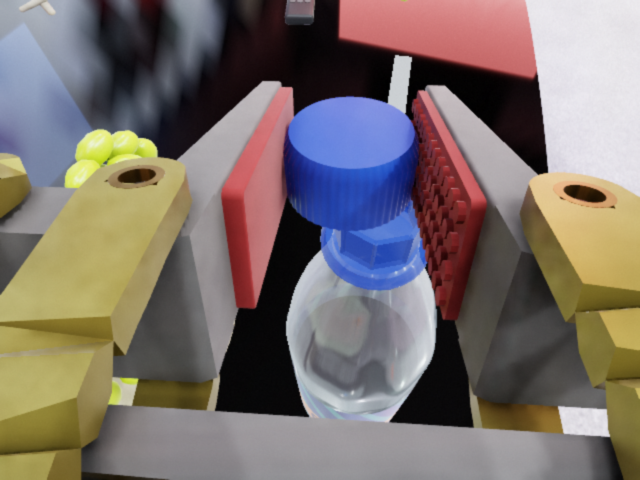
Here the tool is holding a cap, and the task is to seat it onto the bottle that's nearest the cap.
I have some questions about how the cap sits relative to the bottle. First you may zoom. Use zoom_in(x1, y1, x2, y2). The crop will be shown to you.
zoom_in(220, 110, 510, 400)
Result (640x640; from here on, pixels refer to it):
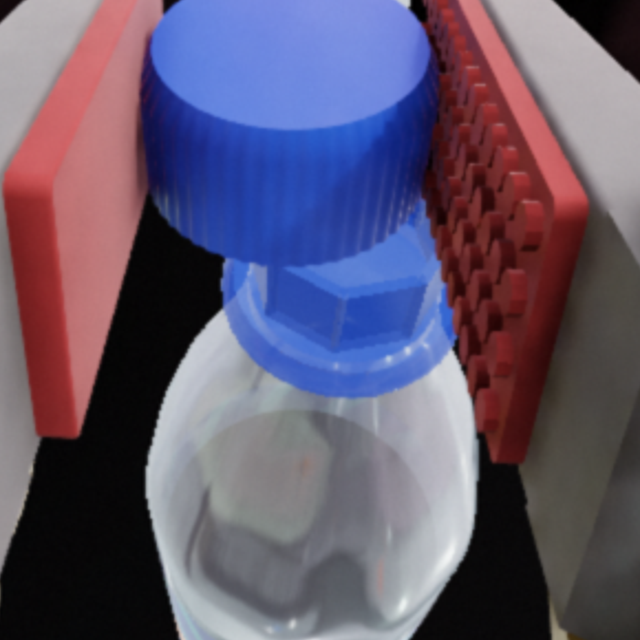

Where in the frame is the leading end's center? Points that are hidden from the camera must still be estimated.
(284, 167)

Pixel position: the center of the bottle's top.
(356, 208)

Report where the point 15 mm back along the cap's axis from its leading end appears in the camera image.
(289, 51)

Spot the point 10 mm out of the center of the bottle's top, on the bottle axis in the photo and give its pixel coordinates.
(366, 152)

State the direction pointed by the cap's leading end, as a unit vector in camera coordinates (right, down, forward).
[0.02, 0.67, 0.74]

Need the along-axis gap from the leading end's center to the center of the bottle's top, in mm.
6.8 mm

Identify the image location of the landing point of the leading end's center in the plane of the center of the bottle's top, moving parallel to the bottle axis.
(281, 205)

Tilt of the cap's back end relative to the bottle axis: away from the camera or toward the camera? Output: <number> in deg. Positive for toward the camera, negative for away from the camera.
-10

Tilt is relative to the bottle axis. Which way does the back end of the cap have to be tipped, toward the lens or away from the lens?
Toward the lens

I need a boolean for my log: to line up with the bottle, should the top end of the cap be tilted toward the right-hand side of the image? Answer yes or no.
yes

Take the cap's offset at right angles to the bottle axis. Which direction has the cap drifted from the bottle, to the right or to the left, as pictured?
It has drifted to the left.

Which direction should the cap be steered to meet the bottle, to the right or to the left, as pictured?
It should be steered to the right.
